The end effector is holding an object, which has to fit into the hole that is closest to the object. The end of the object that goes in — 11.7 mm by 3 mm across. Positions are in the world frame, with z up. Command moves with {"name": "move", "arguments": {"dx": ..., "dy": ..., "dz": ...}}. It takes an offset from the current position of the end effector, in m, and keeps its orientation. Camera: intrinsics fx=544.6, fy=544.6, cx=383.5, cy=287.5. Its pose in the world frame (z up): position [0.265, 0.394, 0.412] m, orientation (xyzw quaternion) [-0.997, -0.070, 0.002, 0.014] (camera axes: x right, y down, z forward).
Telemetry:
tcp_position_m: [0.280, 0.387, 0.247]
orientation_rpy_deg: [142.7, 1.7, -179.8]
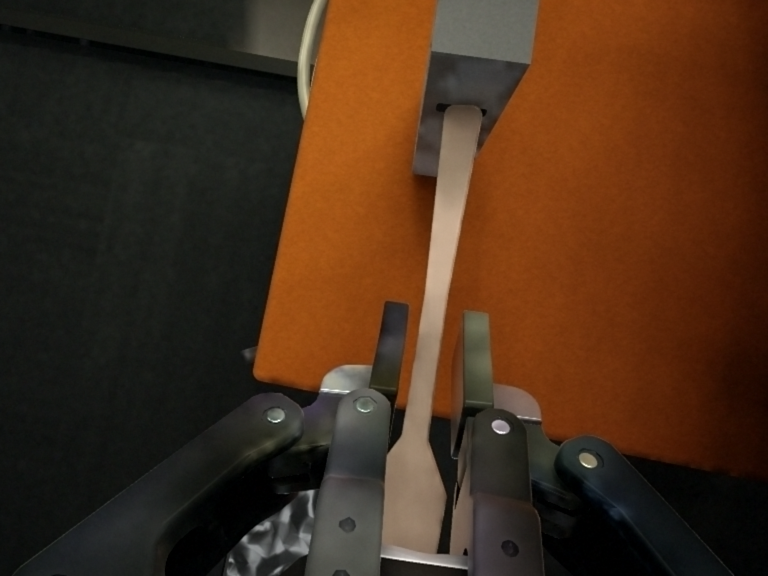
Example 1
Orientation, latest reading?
[142.7, 1.7, -179.8]
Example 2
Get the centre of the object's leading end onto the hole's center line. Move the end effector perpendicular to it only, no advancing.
{"name": "move", "arguments": {"dx": 0.000, "dy": 0.000, "dz": -0.005}}
